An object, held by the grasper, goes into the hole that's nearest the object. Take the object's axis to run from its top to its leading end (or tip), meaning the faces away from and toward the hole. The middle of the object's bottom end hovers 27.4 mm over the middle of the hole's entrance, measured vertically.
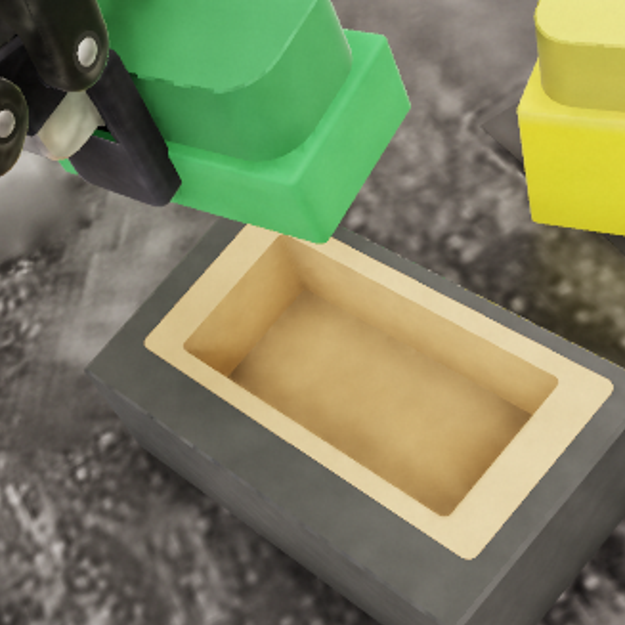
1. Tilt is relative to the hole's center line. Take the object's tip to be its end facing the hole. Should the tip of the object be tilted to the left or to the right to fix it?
The tip should be tilted to the left.

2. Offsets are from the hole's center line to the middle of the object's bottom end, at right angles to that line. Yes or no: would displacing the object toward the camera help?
Yes

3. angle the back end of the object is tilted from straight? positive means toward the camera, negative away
-2°

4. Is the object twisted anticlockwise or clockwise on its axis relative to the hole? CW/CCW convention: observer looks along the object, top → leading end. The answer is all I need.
anticlockwise

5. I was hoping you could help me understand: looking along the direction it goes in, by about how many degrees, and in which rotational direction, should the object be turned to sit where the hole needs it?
9° clockwise

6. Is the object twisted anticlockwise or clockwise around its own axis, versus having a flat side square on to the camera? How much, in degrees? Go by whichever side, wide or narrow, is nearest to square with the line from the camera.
36° anticlockwise

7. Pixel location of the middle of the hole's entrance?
(356, 362)

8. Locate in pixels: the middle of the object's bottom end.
(224, 140)

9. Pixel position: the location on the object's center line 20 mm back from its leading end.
(185, 69)

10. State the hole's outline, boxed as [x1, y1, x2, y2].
[180, 231, 562, 520]

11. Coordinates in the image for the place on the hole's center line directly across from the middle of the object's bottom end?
(325, 283)

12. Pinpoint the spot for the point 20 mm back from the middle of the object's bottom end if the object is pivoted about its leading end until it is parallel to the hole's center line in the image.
(194, 68)

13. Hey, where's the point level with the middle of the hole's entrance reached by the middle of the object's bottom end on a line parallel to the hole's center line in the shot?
(260, 223)
